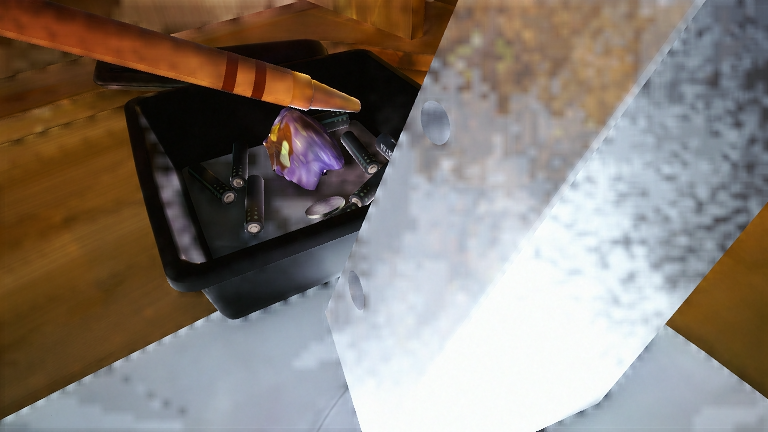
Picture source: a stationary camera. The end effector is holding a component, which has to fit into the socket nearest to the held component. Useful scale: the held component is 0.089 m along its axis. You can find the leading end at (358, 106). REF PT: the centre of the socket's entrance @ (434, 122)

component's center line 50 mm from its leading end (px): (63, 27)
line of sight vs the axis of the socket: 56°
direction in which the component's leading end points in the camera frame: [0.90, 0.14, 0.42]
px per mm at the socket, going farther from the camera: 2.4
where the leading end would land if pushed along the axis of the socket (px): (436, 121)
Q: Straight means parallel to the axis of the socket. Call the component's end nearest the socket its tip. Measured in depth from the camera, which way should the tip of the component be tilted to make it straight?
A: Away from the camera
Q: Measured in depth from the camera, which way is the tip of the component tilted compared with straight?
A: Toward the camera
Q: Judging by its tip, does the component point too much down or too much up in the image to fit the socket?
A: down
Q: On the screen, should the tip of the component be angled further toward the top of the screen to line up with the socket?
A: Yes
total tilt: 6°
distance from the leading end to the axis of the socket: 0.6 mm
